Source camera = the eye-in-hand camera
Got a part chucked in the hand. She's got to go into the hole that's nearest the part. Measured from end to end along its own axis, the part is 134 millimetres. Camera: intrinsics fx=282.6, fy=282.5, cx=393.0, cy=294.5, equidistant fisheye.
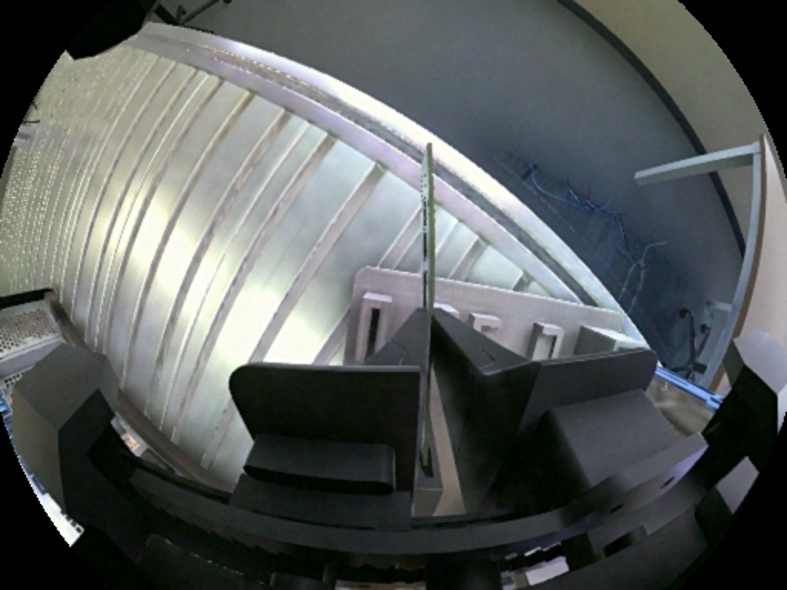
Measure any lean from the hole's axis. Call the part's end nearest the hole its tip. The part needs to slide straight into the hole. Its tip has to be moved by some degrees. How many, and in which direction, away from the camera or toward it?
7 degrees, toward the camera.

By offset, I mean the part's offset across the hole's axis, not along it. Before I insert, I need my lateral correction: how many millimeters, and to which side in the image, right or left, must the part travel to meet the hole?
2.8 mm, right

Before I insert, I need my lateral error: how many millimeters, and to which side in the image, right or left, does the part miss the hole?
2.8 mm, left

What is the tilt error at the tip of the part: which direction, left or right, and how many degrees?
Right, 9°

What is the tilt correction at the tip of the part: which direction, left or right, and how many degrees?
Left, 9°

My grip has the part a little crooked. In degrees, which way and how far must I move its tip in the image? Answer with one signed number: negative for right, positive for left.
9°
